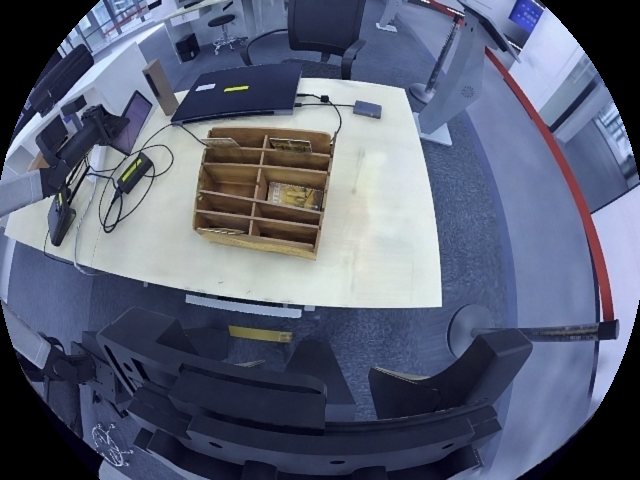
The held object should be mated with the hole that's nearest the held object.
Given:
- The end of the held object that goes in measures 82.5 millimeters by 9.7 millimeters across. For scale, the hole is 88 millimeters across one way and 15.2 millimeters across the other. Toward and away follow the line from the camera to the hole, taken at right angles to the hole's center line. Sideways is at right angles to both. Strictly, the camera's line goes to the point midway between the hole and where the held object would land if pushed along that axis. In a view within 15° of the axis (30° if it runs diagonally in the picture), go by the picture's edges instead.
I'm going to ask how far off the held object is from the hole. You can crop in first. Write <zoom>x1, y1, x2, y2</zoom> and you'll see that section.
<zoom>70, 30, 220, 180</zoom>
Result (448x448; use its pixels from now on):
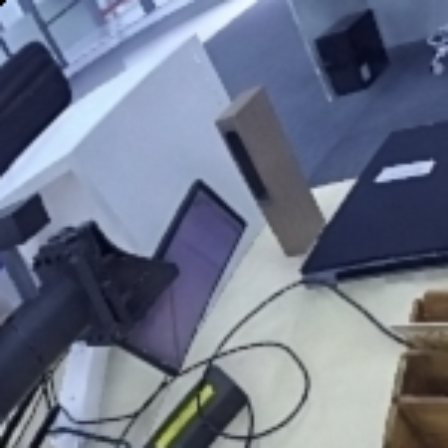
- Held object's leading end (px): (223, 200)
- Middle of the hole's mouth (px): (247, 166)
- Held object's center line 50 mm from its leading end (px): (197, 247)
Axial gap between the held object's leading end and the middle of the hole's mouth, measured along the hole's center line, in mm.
Unclear from this far: probably 0 to 57 mm. A closer look would help.
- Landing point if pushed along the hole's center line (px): (241, 177)
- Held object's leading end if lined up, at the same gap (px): (229, 190)
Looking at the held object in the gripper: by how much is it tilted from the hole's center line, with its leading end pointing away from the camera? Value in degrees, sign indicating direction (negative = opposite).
-16
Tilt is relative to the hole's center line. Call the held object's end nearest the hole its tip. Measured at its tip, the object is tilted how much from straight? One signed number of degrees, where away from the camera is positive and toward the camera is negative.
-16°
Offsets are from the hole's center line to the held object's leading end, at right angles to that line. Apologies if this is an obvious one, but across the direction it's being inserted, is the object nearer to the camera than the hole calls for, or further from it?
further
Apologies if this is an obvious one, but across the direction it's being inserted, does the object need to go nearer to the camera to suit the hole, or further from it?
nearer
